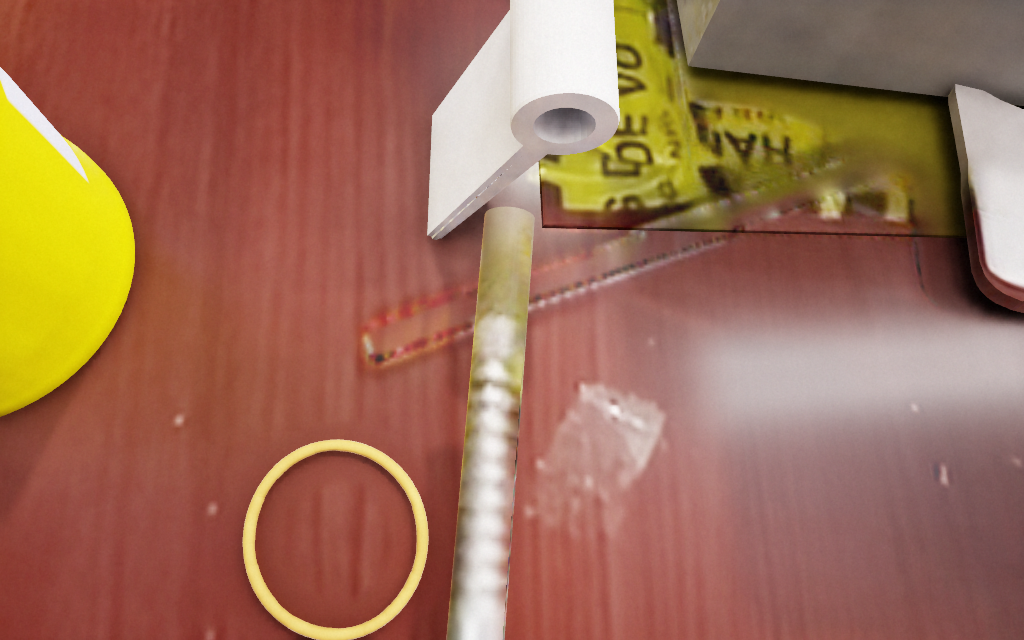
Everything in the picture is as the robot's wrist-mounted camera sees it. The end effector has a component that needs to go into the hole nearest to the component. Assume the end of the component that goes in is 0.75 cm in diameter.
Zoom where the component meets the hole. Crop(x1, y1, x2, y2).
crop(300, 0, 760, 460)
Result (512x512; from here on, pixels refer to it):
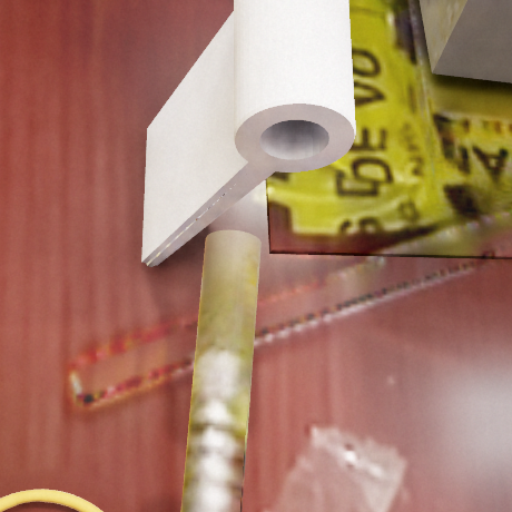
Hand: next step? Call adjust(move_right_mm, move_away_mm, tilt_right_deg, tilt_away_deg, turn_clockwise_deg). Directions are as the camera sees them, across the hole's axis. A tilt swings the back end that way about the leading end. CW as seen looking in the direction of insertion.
adjust(8.4, 1.2, 4, -2, 0)
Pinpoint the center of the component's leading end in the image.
(233, 241)
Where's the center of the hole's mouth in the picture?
(294, 140)
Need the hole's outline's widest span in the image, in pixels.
70
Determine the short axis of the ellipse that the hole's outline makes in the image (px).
40
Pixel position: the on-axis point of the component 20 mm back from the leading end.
(222, 389)
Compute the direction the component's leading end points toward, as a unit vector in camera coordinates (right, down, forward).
[0.07, -0.97, 0.25]
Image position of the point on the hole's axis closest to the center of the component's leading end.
(297, 244)
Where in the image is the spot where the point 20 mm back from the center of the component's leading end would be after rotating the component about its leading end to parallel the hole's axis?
(233, 388)
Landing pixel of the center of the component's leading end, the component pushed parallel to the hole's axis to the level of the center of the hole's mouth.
(233, 137)
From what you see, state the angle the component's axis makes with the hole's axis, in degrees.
5
